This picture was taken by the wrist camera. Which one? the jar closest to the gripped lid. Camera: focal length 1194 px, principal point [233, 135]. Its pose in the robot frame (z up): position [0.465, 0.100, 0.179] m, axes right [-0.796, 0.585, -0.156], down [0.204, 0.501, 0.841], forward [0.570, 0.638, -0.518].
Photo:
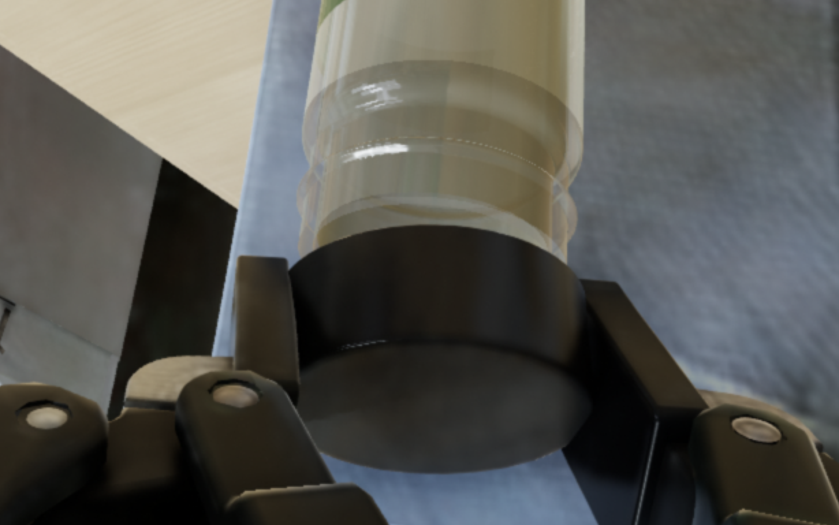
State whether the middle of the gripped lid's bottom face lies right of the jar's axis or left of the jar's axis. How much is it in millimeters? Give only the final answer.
Right, 0.2 mm

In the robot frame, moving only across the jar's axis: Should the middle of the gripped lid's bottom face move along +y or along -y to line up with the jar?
-y

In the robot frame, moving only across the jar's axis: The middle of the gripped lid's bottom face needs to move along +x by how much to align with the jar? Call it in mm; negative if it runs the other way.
-0.8

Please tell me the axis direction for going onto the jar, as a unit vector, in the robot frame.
[0.00, 0.00, -1.00]

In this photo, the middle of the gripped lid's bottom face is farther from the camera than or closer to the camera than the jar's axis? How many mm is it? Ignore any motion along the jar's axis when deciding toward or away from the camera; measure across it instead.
Farther, 2.0 mm

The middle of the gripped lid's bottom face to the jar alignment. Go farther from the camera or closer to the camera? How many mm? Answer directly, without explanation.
Closer, 2.0 mm

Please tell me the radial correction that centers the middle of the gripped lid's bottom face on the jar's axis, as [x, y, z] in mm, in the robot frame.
[-0.8, -1.8, 0.0]

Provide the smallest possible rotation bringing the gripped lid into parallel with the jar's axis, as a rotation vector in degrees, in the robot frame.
[-2, 7, 0]

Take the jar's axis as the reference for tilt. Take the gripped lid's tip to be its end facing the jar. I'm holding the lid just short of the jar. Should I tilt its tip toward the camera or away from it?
Toward the camera.

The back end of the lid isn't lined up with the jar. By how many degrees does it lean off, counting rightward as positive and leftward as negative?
+5°

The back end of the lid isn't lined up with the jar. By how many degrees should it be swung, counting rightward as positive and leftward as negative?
-5°

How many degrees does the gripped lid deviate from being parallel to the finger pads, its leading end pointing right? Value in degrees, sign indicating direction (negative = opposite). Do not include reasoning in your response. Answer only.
2

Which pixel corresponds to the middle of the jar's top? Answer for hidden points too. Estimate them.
[429, 262]

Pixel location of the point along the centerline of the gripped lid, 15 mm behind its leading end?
[430, 409]

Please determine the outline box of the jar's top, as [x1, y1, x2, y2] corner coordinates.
[297, 196, 565, 318]

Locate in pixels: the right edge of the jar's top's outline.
[566, 275]

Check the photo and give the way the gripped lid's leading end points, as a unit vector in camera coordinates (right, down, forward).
[0.07, -0.79, 0.60]

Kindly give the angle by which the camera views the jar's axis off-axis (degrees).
64°

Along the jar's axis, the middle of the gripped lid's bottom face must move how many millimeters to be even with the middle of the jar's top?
5.6 mm

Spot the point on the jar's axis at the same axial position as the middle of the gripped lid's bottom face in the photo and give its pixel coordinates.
[426, 300]

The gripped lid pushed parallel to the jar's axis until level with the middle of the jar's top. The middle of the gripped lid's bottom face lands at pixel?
[430, 269]
